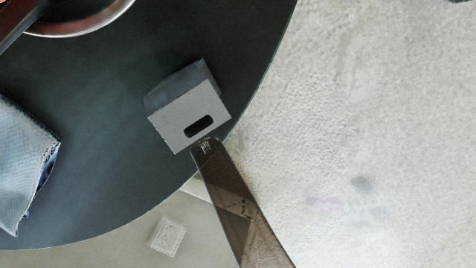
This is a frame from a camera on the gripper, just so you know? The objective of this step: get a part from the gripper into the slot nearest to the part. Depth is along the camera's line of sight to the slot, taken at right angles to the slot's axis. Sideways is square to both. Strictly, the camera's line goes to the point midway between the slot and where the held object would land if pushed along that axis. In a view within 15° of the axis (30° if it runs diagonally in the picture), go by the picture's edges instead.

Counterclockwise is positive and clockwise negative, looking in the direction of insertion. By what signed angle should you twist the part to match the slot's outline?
+7°

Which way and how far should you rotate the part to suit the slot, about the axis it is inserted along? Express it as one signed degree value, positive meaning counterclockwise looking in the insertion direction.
+7°

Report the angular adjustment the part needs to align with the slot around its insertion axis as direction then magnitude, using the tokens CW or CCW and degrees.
CCW 7

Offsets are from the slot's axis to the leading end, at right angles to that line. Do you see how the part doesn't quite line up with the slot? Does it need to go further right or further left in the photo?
It needs to go further right.

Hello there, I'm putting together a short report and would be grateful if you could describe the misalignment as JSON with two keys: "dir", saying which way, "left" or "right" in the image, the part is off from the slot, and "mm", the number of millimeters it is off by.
{"dir": "left", "mm": 3}

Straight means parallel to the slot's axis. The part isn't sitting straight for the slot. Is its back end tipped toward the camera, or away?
Toward

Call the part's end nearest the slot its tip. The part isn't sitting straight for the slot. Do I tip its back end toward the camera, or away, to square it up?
Away
